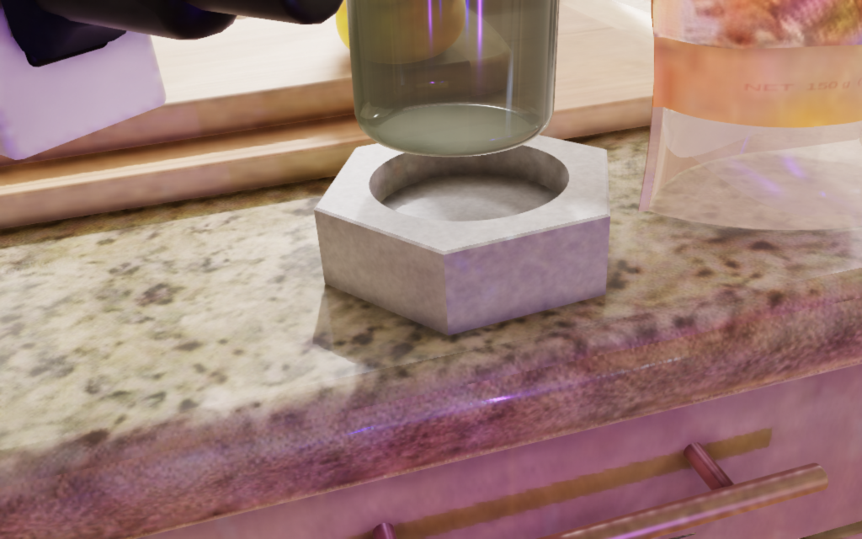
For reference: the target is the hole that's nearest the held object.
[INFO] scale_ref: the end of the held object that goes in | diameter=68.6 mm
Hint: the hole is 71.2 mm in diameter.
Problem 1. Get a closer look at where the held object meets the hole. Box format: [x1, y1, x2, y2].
[300, 0, 690, 390]
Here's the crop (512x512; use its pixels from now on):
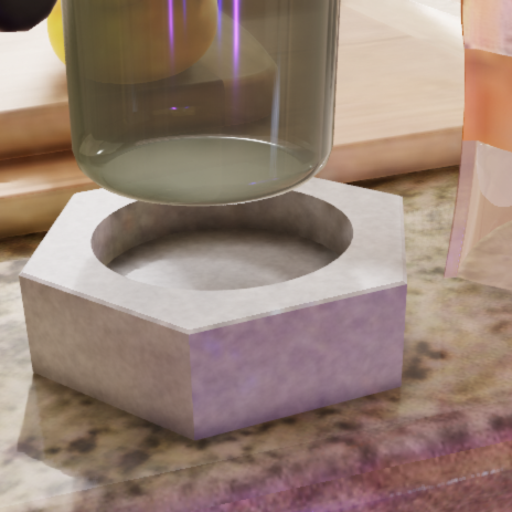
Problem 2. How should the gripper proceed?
Move the held object 4.3 mm right and 3.5 mm closer to the camera. Then guide it straight in.
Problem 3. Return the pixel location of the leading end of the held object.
(202, 169)
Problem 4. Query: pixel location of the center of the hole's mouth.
(220, 231)
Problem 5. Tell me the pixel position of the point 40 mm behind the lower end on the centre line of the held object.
(200, 14)
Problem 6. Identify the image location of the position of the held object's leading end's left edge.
(88, 171)
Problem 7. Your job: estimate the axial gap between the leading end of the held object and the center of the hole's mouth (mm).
16.9 mm
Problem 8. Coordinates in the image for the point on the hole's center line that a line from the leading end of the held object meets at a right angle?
(218, 172)
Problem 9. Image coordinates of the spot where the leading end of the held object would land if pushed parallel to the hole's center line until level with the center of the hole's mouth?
(205, 227)
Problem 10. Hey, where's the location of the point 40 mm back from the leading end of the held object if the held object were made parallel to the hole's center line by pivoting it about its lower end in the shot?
(195, 15)
